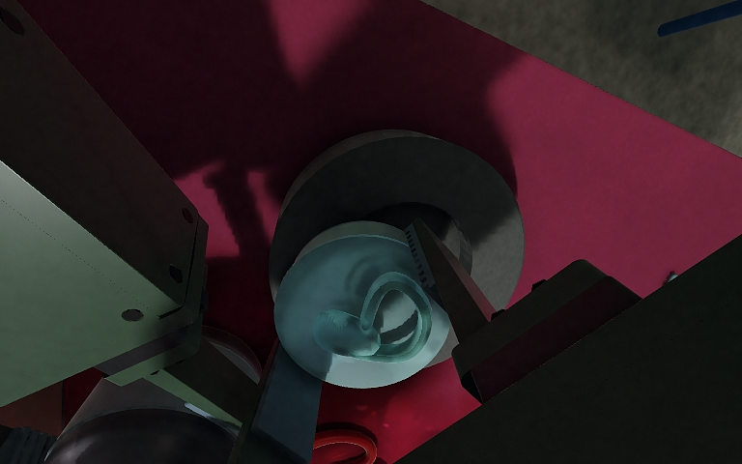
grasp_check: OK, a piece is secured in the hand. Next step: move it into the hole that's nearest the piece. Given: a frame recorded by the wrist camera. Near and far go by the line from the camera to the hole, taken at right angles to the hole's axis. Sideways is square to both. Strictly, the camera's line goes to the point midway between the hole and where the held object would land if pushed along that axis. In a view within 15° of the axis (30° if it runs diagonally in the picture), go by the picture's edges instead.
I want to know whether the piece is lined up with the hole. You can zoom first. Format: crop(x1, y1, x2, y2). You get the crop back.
crop(230, 114, 580, 464)
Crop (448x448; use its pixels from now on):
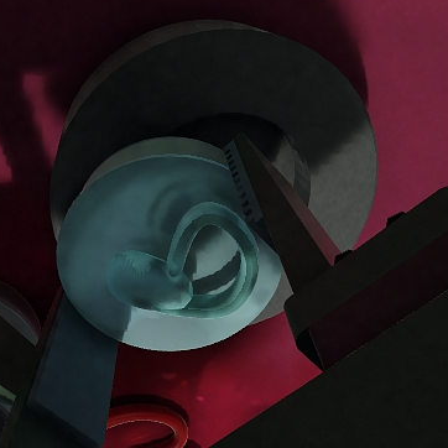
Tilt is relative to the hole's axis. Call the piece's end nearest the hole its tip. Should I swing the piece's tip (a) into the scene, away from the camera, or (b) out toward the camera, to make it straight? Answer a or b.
b
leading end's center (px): (170, 224)
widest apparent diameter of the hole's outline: 186 px
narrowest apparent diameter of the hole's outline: 160 px
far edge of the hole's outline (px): (248, 271)
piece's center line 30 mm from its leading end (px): (171, 278)
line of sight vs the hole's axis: 31 deg
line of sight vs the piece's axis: 30 deg
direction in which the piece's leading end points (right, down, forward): [-0.02, -0.35, 0.94]
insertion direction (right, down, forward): [-0.16, -0.36, 0.92]
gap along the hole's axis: 6.9 mm
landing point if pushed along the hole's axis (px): (168, 214)
